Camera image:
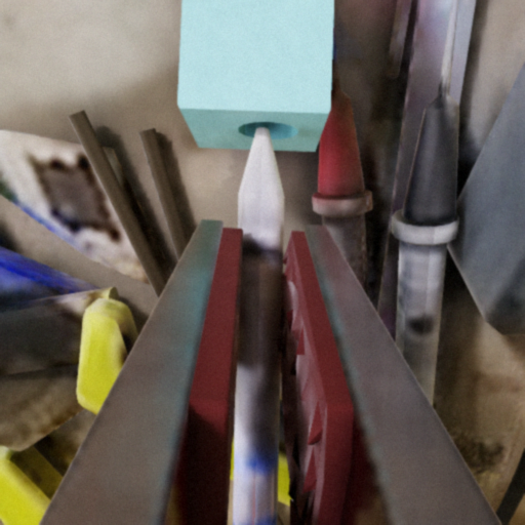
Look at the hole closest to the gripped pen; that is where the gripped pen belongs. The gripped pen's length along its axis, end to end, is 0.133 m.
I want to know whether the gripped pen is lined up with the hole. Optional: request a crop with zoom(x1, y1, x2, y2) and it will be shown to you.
zoom(160, 60, 410, 310)
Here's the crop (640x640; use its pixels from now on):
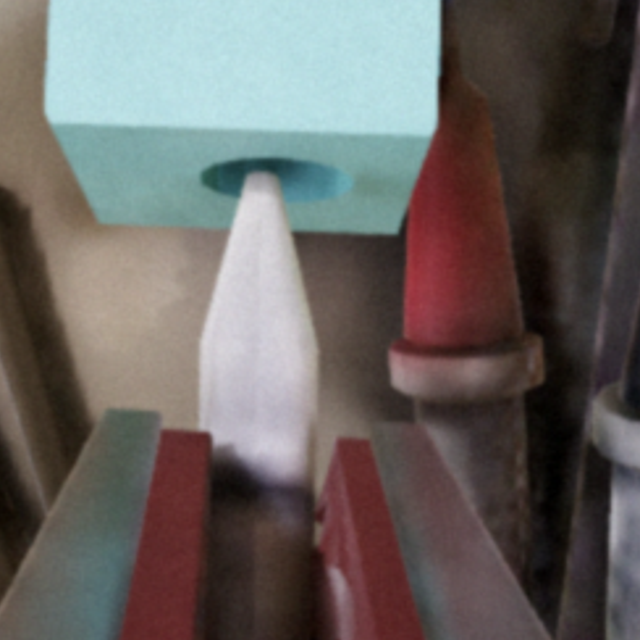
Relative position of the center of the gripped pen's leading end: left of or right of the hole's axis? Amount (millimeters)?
left, 1 mm
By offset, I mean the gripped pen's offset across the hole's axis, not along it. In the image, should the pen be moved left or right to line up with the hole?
Right
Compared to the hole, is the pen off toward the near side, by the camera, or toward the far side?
Toward the near side, 3 mm.
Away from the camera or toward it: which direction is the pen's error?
Toward the camera.
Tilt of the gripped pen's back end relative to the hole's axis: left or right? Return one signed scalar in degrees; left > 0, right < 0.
-1.0
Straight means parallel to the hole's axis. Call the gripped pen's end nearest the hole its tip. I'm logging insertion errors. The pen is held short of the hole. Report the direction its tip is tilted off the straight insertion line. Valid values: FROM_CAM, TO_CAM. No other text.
TO_CAM
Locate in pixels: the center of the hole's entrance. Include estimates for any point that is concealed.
x=276, y=181
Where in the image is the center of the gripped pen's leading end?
x=262, y=172
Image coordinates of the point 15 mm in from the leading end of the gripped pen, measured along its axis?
x=257, y=418
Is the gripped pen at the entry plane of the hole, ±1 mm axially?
yes
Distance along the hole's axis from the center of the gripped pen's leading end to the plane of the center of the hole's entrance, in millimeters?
0 mm
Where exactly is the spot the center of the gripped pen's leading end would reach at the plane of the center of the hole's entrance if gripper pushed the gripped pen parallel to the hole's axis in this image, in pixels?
x=262, y=166
